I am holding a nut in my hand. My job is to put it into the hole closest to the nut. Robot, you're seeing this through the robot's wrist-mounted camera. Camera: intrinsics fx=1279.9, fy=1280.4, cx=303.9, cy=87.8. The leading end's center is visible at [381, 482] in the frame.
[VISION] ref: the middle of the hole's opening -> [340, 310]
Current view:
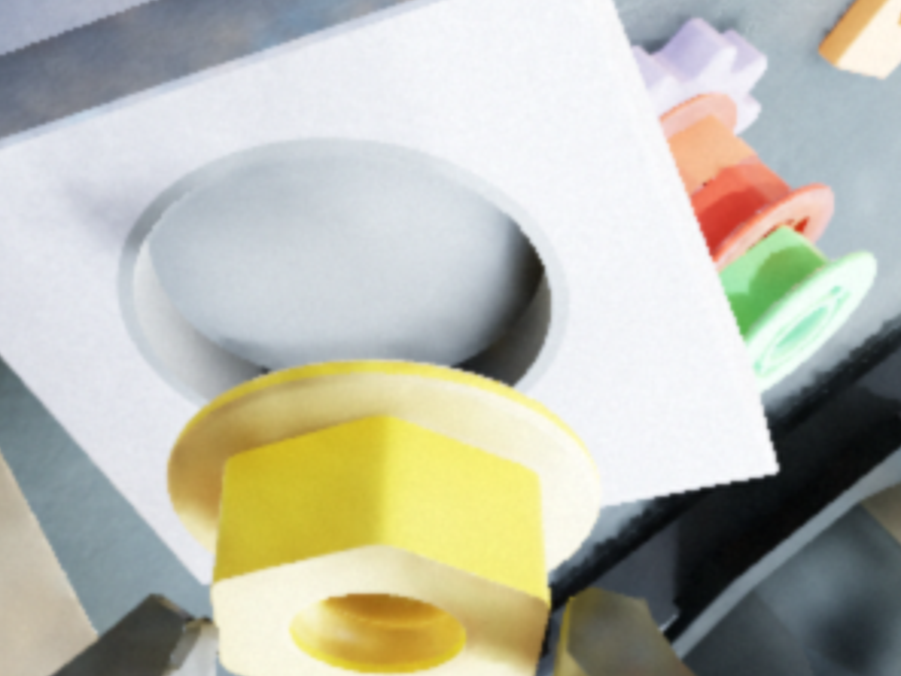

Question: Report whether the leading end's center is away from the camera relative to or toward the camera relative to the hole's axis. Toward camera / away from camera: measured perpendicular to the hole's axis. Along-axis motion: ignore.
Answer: toward
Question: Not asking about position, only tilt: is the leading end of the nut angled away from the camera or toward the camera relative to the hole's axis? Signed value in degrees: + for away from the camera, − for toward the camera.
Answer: -4
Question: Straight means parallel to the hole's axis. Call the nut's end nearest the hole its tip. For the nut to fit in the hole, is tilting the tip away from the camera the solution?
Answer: Yes
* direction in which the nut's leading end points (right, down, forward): [0.07, -0.67, 0.74]
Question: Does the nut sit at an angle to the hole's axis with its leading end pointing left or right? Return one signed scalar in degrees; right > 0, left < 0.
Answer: -1
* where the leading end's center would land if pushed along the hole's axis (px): [388, 282]
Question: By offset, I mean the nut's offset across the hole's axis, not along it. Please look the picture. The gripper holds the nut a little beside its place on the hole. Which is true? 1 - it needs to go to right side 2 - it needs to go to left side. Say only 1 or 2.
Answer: 2
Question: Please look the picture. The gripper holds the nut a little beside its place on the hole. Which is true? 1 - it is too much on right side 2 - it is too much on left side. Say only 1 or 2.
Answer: 1
